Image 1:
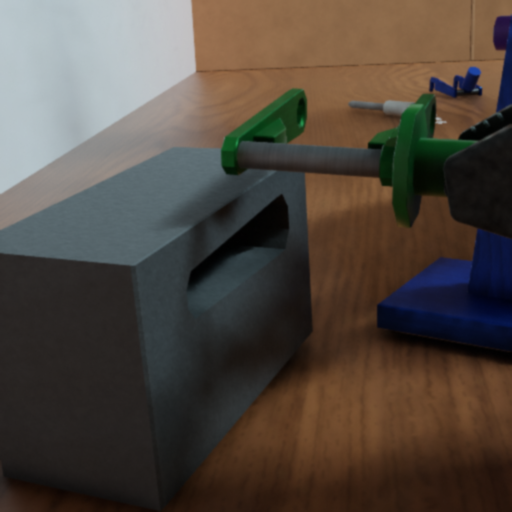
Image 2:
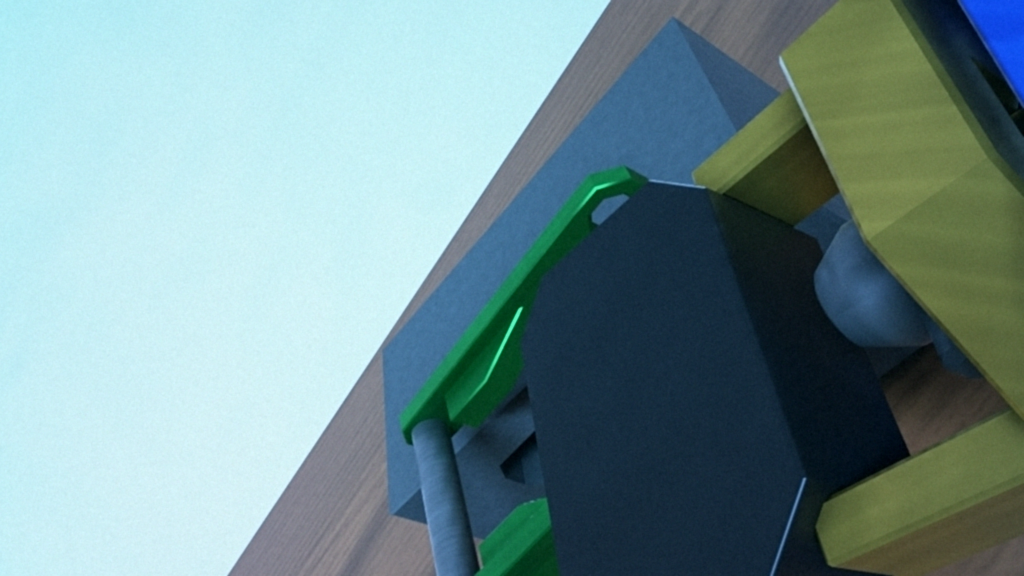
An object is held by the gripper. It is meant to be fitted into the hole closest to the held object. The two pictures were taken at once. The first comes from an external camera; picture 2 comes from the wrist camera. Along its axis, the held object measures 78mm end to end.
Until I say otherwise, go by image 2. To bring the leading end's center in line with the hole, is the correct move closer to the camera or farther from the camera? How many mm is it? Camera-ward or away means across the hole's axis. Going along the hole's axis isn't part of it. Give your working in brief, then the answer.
Image 2: leading end at [514, 313], hole at [621, 387]
Image 1: leading end at [262, 130], hole at [244, 253]
Let g be the gap along the axis, d the offset away from image 2's camera, and s the offset to the right in image 2
s ≈ -16.0 mm
In image 2 it looks -17.3 mm out along the axis: 0.79 g + 0.61 d + 0.03 s = -17.3
In image 1 it looks -36.1 mm across the axis (down is positive): 0.94 d + 0.34 s = -36.1
Solving: g = 3.9 mm, d = -32.6 mm
So: 32.6 mm farther
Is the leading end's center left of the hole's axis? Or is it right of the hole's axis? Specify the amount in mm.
16.0 mm left
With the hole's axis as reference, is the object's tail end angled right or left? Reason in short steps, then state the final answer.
Leading end at [514, 313]
10 mm back along its center line: [527, 354]
If it were straight, that would be at [522, 356]
The difference has a component of 5.5 px right
At about 6.0 px/mm, that's 5.5 / 6.0 = 0.9 mm
Its tail end leans asin(0.9 / 10) = 5° that way, so its leading end points left
So: Right
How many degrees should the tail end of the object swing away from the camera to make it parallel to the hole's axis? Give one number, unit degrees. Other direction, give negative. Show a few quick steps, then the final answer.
Leading end at [514, 313]
10 mm back along its center line: [527, 354]
If it were straight, that would be at [522, 356]
The difference has a component of 0.6 px closer to the camera
At about 3.99 px/mm, that's 0.6 / 3.99 = 0.2 mm
Its tail end leans asin(0.2 / 10) = 1° that way, so its leading end points farther from the camera
So: 1
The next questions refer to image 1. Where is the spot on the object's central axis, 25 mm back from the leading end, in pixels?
[346, 134]
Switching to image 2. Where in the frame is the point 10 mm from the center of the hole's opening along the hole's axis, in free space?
[632, 427]
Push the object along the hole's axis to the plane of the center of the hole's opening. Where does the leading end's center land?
[511, 296]
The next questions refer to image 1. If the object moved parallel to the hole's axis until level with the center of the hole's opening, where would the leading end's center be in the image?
[249, 129]
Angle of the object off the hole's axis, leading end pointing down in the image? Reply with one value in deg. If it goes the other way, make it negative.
-1
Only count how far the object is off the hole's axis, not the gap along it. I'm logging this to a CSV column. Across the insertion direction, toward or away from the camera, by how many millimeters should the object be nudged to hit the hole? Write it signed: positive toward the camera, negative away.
-1.1
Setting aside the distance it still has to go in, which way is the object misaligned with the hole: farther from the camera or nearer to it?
Nearer
